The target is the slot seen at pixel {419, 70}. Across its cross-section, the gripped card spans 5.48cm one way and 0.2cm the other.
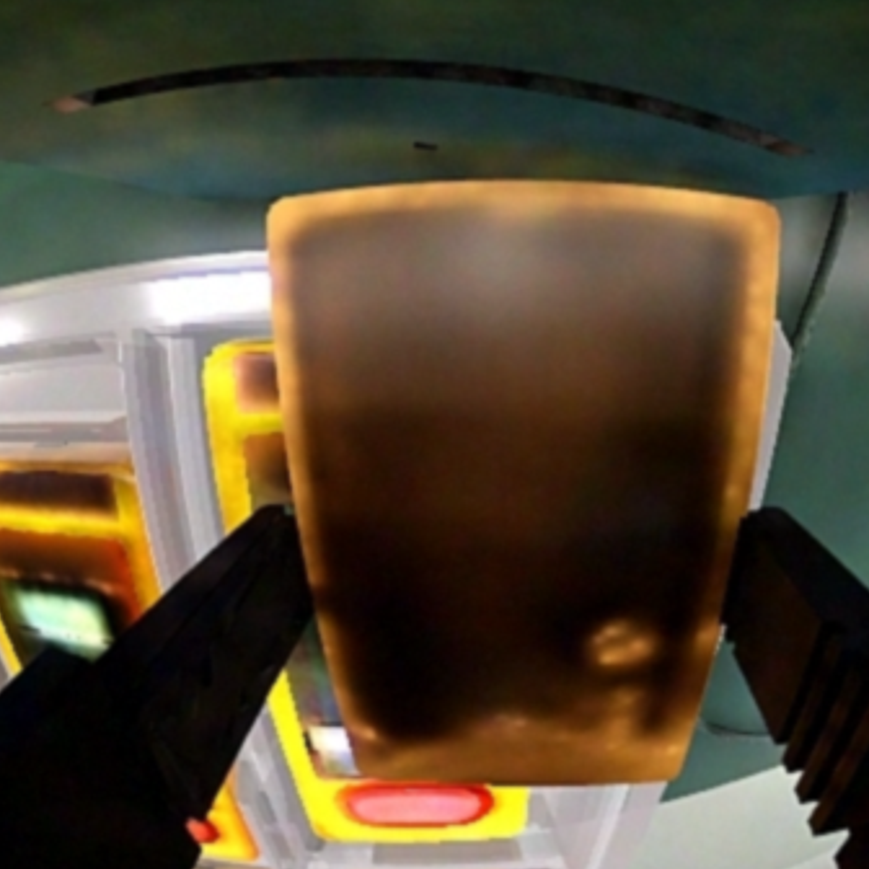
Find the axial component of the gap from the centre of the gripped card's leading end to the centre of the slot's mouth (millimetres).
4.9 mm
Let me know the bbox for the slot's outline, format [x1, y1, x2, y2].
[69, 96, 783, 146]
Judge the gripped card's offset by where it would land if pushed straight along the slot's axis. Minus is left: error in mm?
9.7 mm
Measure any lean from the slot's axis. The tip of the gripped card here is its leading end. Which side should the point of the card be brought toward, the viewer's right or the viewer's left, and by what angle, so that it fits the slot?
The viewer's right, 6°
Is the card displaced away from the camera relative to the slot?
Yes
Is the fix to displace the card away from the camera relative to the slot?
No
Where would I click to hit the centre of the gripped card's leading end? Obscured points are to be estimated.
(523, 181)
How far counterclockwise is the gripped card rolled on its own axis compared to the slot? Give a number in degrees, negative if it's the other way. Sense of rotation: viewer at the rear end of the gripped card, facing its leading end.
+9
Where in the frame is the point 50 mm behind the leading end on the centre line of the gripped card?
(520, 607)
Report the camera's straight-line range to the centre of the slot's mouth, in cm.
4.3 cm
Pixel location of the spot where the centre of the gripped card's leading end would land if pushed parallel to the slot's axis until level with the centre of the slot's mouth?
(528, 137)
